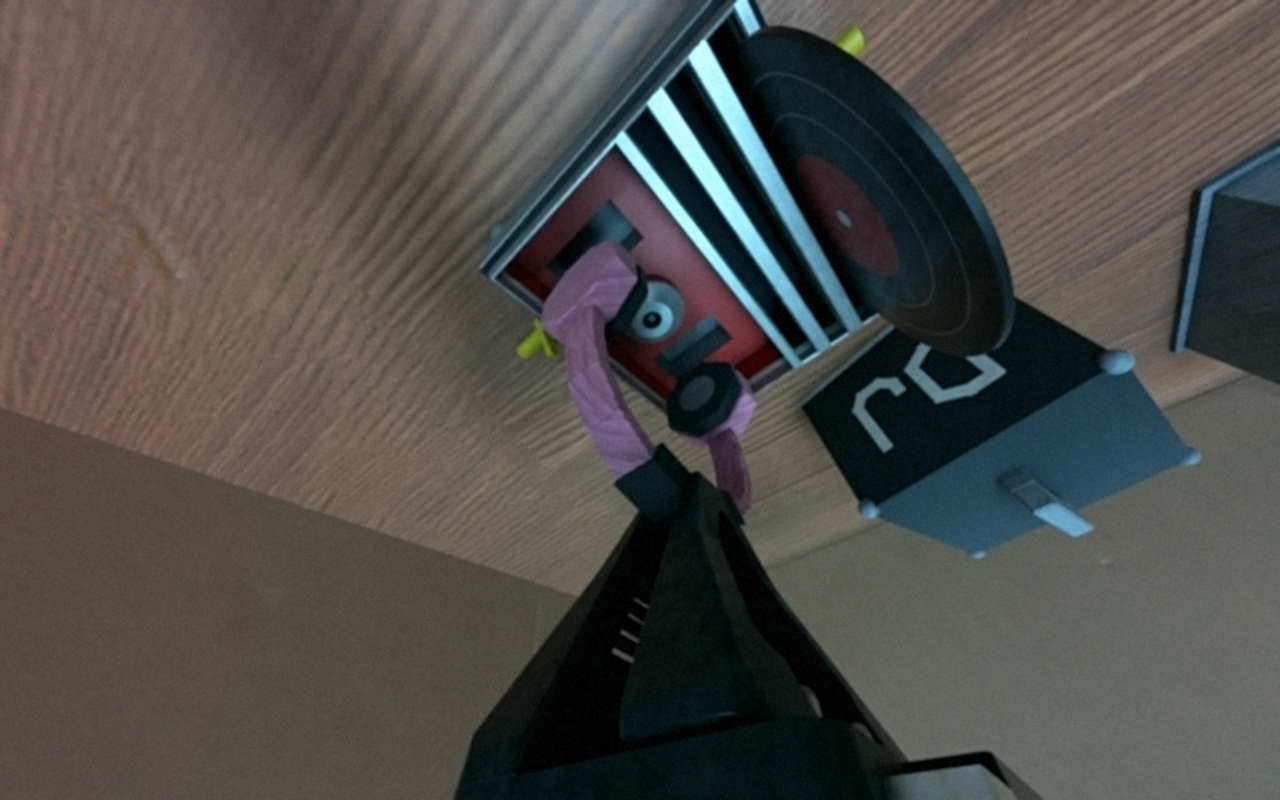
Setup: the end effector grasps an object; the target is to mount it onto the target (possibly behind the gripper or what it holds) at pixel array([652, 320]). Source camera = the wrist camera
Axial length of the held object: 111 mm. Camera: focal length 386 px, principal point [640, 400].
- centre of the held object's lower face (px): [653, 333]
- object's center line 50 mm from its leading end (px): [665, 395]
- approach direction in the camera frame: [-0.11, -0.67, 0.73]
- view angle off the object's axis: 33°
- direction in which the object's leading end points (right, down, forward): [-0.07, -0.67, 0.74]
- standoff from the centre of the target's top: 9 mm
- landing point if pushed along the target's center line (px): [651, 325]
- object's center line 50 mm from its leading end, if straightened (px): [669, 396]

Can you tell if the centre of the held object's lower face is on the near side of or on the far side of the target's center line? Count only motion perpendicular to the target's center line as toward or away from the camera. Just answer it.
far side

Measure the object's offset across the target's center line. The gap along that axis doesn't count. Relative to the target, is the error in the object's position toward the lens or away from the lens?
Away from the lens

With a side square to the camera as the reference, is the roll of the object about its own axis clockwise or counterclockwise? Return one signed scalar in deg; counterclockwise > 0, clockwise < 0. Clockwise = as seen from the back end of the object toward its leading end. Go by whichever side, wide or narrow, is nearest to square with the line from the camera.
31

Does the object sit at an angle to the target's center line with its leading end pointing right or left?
right

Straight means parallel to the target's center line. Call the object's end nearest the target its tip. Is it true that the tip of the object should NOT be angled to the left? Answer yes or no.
no
